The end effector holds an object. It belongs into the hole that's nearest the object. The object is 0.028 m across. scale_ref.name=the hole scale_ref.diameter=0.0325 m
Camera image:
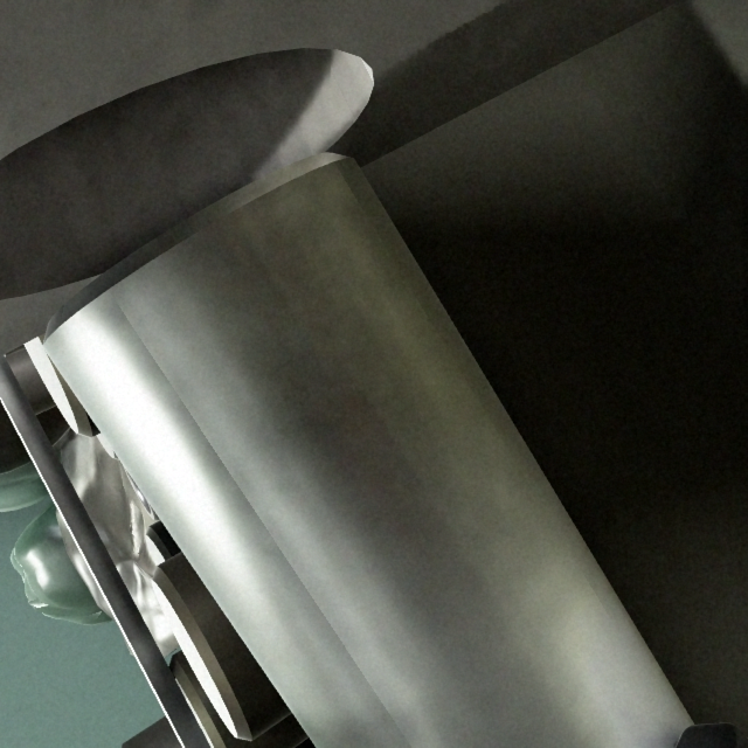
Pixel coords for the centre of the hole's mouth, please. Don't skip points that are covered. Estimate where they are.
(156, 192)
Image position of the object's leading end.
(195, 241)
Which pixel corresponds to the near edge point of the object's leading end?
(186, 215)
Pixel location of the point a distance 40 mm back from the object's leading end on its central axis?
(454, 645)
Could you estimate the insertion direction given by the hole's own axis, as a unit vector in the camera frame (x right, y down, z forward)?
[-0.45, -0.89, -0.03]
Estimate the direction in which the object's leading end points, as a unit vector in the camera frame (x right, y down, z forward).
[-0.52, -0.84, -0.13]
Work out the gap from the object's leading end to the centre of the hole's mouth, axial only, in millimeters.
1.9 mm
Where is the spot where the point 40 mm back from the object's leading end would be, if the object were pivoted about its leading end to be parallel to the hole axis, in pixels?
(423, 687)
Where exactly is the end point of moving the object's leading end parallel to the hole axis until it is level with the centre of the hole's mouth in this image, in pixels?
(184, 219)
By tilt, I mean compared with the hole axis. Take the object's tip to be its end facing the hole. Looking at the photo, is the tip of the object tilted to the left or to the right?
To the left.
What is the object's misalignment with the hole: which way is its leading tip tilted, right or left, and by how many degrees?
Left, 6 degrees
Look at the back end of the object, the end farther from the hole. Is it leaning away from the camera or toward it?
Away
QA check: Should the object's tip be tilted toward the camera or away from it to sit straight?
The tip should be tilted 5° away from the camera.
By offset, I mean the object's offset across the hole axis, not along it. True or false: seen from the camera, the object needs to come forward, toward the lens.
True
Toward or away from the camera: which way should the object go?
Toward the camera
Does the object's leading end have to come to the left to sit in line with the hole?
yes
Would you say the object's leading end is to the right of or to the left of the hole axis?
right
